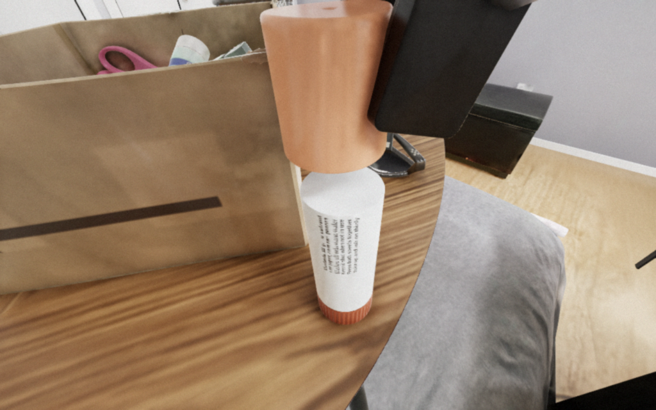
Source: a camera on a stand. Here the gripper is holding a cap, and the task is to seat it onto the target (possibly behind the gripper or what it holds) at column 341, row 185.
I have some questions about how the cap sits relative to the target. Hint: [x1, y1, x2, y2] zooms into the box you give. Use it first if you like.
[220, 0, 520, 300]
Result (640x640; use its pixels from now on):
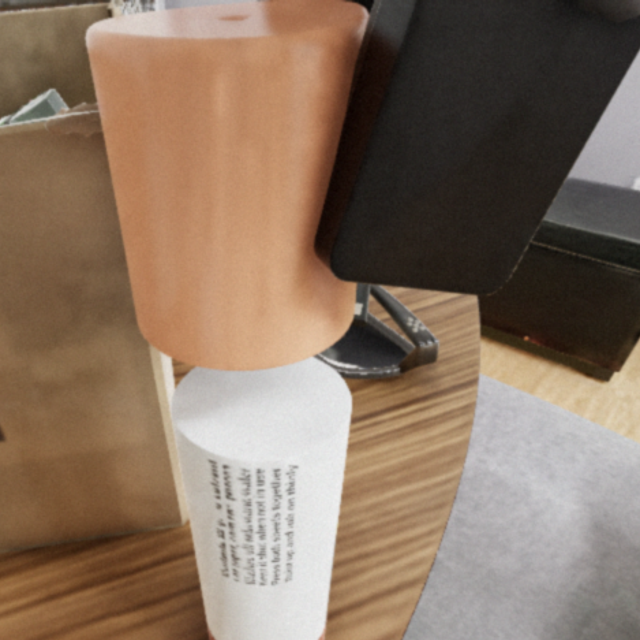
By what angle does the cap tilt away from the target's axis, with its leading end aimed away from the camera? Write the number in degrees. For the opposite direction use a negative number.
+1
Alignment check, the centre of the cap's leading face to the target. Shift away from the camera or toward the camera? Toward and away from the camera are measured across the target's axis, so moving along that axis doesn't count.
Away
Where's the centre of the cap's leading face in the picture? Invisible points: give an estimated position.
[244, 308]
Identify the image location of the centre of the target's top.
[260, 396]
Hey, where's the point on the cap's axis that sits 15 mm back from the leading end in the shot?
[240, 186]
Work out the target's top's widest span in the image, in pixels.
182
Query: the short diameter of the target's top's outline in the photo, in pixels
112
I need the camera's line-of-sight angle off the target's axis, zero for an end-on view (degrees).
52
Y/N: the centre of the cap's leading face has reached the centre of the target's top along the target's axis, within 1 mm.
No
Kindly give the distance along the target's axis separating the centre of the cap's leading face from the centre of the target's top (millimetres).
15.3
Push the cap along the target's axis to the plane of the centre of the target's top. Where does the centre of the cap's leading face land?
[249, 401]
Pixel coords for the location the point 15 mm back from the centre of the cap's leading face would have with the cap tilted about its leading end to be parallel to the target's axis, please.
[239, 185]
